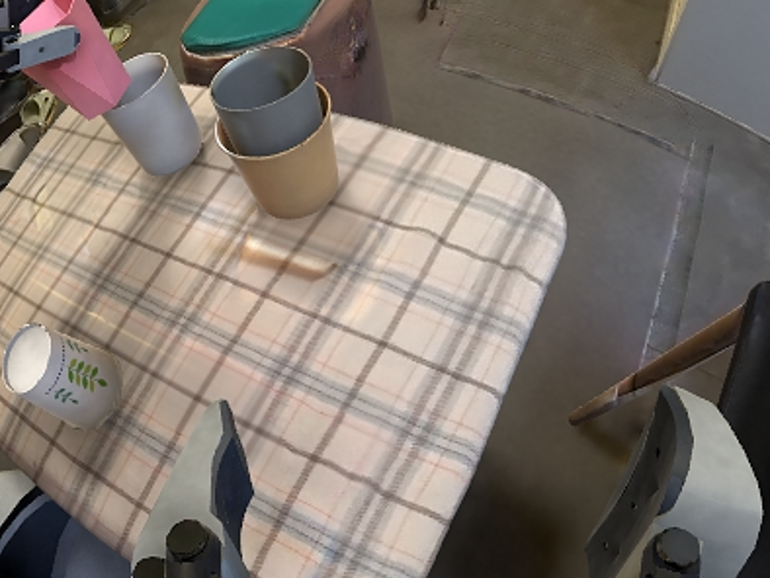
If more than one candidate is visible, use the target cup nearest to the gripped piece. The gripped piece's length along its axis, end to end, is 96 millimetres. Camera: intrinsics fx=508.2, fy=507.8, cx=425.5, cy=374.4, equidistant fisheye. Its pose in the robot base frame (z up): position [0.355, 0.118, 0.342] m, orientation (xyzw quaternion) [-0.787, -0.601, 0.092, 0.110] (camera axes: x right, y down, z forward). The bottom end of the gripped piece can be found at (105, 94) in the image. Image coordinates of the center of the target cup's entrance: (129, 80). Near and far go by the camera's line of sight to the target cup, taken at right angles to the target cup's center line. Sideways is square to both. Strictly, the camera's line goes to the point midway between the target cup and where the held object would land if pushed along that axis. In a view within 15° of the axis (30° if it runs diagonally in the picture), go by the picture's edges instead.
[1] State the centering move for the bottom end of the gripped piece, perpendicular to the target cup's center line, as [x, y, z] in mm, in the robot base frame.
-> [-12.2, 20.2, 0.0]

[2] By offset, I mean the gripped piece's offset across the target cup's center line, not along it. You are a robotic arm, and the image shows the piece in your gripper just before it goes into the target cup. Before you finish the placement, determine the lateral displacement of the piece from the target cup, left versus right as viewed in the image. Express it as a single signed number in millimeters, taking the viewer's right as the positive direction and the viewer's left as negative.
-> -23.4 mm

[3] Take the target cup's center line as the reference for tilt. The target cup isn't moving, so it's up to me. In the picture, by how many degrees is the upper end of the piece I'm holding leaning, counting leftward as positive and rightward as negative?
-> 6°

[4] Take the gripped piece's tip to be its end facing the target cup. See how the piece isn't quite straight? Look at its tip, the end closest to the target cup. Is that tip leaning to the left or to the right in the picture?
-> Right

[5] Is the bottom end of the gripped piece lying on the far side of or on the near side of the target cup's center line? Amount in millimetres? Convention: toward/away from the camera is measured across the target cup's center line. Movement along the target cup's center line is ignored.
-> Can't tell exactly from this view: probably between 10.0 mm to the near side and 5.0 mm to the far side. A closer look or another angle would help.

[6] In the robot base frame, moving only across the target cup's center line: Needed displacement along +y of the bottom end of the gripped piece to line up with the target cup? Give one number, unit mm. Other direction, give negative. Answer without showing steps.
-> 20.2

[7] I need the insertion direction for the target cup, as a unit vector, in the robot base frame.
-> [0.00, 0.00, -1.00]

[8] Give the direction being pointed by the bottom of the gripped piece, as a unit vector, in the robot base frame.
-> [-0.07, 0.09, -0.99]

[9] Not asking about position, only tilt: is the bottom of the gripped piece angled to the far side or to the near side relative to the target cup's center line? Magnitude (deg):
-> Far side, 2°

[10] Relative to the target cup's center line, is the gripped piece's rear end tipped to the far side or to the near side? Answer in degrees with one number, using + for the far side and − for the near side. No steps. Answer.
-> -2

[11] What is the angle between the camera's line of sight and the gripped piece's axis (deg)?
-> 59°

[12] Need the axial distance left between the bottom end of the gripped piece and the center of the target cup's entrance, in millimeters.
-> 4.8 mm

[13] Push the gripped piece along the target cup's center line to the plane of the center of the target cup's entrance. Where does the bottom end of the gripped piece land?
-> (107, 98)
